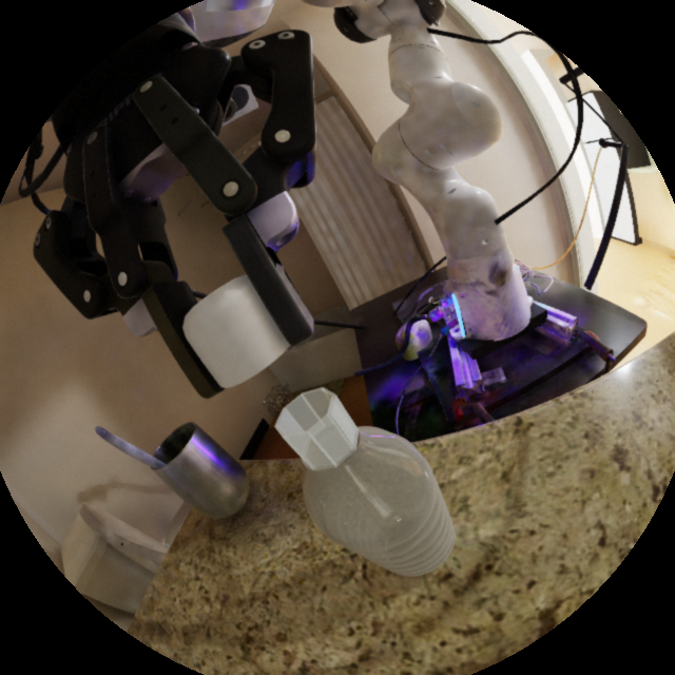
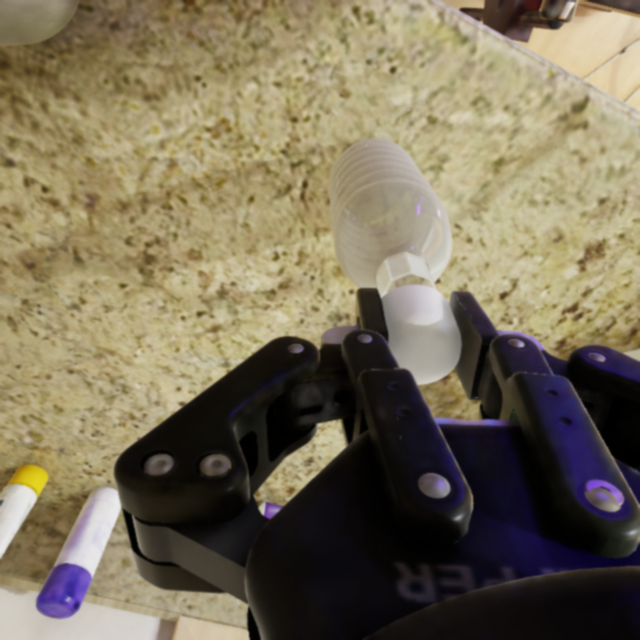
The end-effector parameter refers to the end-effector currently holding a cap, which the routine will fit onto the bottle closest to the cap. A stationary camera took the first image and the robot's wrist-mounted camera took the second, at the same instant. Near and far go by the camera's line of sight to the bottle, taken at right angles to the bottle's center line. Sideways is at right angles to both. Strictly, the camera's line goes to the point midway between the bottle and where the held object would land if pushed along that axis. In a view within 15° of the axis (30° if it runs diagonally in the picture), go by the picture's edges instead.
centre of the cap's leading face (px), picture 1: (257, 357)
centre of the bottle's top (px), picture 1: (304, 411)
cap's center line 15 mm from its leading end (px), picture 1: (229, 316)
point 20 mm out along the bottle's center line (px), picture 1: (269, 363)
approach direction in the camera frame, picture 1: [0.45, 0.82, 0.35]
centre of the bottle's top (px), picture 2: (409, 296)
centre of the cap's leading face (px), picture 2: (411, 319)
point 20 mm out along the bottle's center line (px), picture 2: (418, 323)
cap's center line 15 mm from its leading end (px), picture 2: (417, 342)
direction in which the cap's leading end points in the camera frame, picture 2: [0.02, -0.52, 0.85]
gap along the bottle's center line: 22.4 mm
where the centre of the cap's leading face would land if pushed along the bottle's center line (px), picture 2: (402, 289)
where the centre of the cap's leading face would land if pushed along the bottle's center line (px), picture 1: (295, 409)

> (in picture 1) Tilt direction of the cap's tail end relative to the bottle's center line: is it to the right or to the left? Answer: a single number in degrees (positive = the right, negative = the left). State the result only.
-1

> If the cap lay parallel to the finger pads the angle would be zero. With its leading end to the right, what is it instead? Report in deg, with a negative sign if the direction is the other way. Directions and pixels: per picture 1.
0

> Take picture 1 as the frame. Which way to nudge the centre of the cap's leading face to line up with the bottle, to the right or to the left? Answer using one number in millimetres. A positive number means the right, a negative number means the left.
2.2

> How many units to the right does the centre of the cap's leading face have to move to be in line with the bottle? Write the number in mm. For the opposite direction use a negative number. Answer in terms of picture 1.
2.2

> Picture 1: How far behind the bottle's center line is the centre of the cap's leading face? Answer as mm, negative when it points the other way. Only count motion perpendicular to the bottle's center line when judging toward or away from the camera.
4.2

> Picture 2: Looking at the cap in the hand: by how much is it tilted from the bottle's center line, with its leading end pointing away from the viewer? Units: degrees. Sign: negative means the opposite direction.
1
